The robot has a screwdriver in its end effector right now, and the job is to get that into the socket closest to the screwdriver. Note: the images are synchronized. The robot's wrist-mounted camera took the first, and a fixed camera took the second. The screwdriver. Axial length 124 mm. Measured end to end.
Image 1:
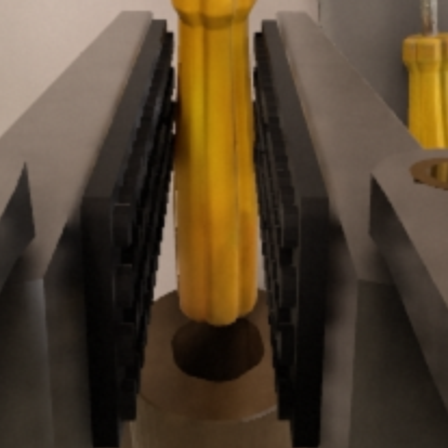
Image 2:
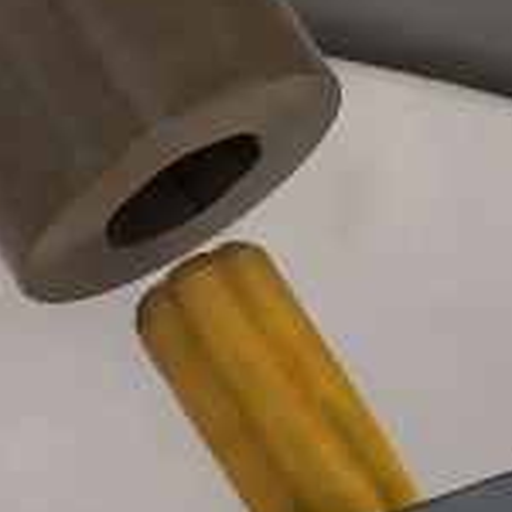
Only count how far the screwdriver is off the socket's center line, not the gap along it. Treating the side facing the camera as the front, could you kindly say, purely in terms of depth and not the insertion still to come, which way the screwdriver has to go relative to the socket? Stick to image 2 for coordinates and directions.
Toward the front

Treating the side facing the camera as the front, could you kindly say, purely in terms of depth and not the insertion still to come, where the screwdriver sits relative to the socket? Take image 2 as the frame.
Behind it

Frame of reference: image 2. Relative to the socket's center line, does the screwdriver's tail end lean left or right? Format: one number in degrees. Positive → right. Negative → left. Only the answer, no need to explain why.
-0.7

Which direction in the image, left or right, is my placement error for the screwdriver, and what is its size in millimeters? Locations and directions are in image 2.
Left, 3 mm

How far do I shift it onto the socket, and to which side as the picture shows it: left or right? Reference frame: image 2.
3 mm to the right
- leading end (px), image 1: [216, 305]
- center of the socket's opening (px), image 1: [217, 346]
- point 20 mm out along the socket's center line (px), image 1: [215, 253]
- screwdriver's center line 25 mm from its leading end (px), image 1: [214, 180]
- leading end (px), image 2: [188, 274]
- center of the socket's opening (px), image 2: [183, 190]
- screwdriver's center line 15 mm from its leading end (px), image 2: [286, 426]
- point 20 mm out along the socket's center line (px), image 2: [317, 391]
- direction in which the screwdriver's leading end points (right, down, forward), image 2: [-0.53, -0.80, 0.29]
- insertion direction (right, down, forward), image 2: [-0.54, -0.79, 0.29]
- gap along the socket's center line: 6 mm
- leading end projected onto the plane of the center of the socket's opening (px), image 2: [150, 217]
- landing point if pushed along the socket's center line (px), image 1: [217, 330]
